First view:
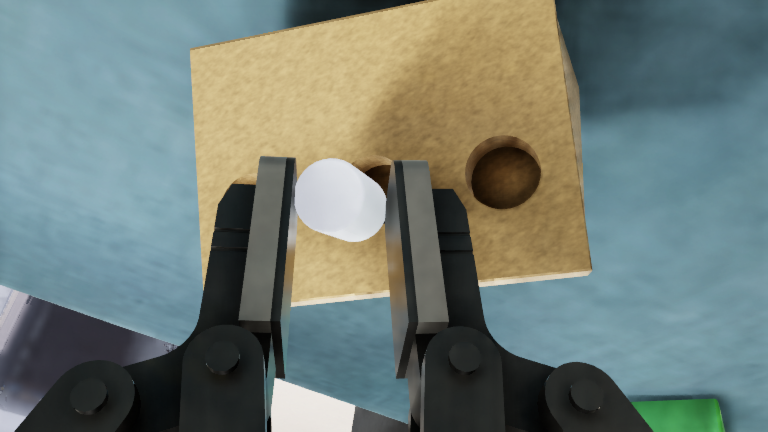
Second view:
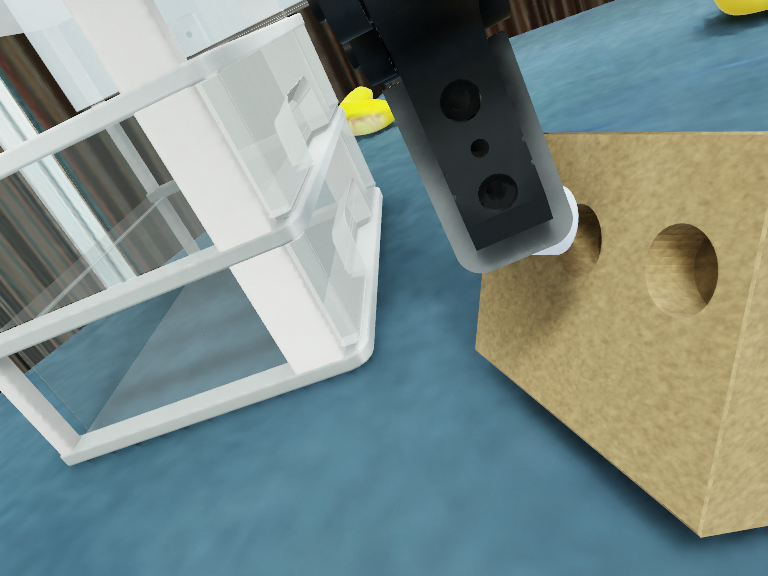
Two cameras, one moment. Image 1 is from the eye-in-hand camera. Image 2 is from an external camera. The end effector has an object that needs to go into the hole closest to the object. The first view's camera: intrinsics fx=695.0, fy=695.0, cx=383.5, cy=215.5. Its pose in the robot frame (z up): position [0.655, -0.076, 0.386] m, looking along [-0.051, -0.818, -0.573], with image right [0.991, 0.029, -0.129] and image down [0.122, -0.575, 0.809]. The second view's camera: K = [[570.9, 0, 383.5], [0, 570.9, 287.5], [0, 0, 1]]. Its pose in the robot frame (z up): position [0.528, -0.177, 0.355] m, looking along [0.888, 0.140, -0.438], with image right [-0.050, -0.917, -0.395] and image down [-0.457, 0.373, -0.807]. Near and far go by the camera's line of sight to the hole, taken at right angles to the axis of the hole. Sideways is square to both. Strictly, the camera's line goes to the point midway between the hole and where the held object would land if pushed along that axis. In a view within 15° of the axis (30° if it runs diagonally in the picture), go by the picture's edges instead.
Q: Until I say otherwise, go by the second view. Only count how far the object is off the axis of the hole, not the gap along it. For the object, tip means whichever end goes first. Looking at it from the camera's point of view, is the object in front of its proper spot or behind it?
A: front

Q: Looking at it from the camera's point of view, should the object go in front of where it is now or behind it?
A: behind

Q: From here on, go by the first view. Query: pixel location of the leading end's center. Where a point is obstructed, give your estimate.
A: (355, 208)

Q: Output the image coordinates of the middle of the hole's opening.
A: (372, 190)

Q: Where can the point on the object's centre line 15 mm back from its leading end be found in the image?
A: (334, 198)

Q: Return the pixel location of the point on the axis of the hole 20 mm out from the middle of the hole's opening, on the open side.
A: (346, 174)

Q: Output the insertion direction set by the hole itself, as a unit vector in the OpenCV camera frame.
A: [0.24, 0.12, 0.96]

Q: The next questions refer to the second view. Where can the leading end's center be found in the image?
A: (559, 220)

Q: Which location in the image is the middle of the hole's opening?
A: (577, 241)

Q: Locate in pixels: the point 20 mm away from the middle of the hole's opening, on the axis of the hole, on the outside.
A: (496, 241)

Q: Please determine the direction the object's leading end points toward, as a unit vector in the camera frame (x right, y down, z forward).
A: [0.96, -0.03, 0.27]

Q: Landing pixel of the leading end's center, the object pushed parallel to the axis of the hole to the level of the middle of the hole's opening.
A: (587, 220)

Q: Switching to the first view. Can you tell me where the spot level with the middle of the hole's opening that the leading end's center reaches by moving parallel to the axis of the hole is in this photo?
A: (364, 212)
